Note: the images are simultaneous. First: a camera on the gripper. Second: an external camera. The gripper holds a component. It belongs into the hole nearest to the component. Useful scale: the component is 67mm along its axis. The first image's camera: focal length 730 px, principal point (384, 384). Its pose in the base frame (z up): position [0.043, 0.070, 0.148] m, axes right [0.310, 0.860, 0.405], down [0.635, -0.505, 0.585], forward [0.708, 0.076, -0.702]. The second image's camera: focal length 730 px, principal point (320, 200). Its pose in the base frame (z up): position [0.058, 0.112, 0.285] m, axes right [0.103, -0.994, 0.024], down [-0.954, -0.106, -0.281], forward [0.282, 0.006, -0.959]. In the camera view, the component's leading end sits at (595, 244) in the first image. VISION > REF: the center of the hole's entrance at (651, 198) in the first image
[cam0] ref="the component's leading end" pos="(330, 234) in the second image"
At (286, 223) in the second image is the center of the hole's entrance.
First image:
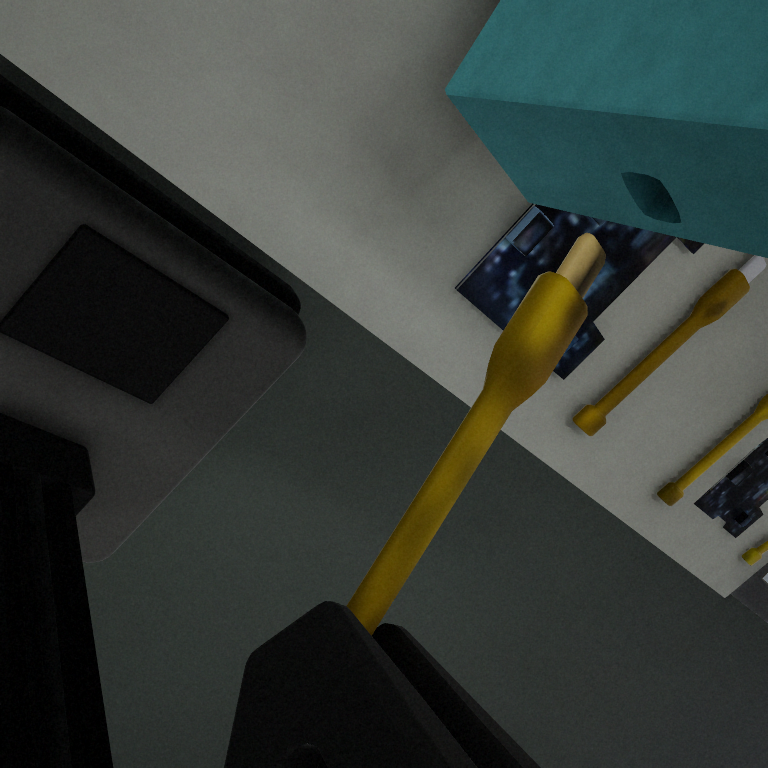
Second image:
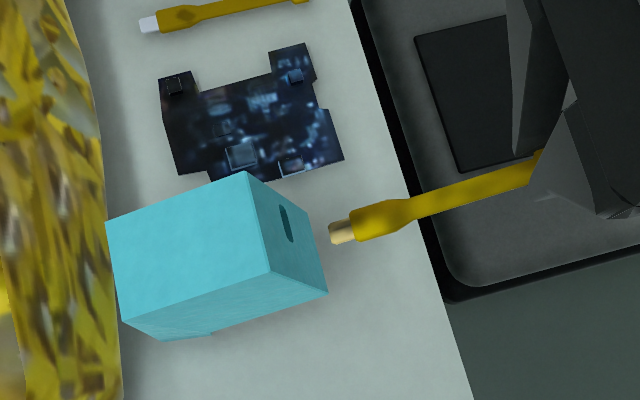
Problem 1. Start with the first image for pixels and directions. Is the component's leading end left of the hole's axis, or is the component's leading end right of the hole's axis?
left

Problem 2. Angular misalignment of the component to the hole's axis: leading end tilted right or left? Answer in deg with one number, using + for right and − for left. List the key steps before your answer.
Leading end at (595, 244)
50 mm back along its center line: (387, 574)
If it were straight, that would be at (392, 576)
The difference has a component of 5.1 px left
At about 8.03 px/mm, that's 5.1 / 8.03 = 0.6 mm
Its rear end leans asin(0.6 / 50) = 1° that way, so its leading end points right
Answer: 1

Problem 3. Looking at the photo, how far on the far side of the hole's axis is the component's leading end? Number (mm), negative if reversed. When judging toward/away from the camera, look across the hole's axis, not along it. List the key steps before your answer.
The first image: leading end at (595, 244), hole at (651, 198)
The second image: leading end at (330, 234), hole at (286, 223)
Let g be the gap along the axis, d the offset away from the first image's camera, and s the offset to the right in the first image
s ≈ -3.2 mm
In the first image it looks 8.0 mm out along the axis: 0.91 g + 0.41 d + 0.01 s = 8.0
In the second image it looks 7.3 mm across the axis (down is positive): -0.62 d - 0.79 s = 7.3
Solving: g = 12.3 mm, d = -7.7 mm
Answer: -7.7

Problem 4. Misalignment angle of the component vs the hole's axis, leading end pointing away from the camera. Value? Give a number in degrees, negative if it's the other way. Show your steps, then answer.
If it were straight, the component would be seen about 70° from end-on
It's seen about 69° from end-on
Its rear end leans 70 - 69 = 1° toward the camera, so its leading end points away from the camera
Answer: 1
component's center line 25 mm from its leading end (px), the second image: (413, 208)
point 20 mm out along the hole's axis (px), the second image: (349, 201)
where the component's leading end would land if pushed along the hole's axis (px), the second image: (290, 248)
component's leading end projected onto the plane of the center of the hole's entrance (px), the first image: (644, 164)
